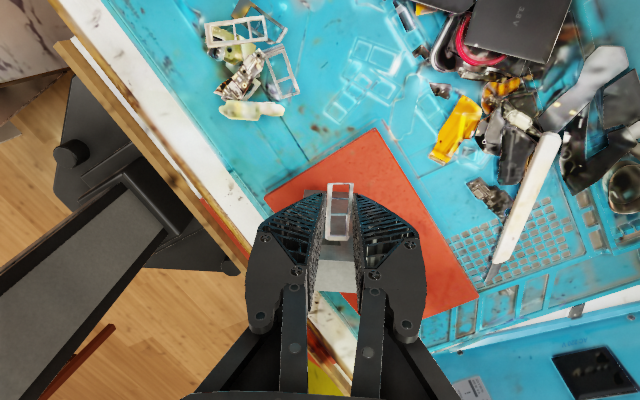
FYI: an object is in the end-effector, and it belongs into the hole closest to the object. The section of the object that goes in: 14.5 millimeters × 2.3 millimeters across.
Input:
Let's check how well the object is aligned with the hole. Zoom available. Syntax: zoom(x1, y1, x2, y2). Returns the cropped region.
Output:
zoom(300, 170, 400, 270)
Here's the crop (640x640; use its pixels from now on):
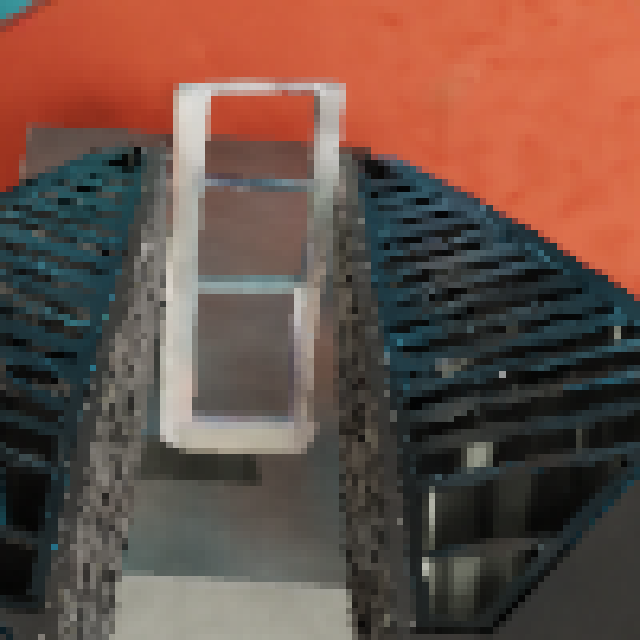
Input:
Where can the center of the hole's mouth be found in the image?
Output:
x=159, y=457
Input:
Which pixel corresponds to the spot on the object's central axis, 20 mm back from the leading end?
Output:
x=248, y=253
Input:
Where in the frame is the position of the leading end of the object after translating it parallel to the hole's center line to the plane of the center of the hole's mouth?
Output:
x=232, y=468
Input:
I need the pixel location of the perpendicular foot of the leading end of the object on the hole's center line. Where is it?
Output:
x=161, y=437
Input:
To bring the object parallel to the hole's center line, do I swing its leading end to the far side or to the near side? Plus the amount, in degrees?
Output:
4° to the far side
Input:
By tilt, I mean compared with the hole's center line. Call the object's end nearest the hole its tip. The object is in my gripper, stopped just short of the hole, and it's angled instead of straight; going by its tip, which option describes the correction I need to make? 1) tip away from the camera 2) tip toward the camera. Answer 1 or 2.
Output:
1
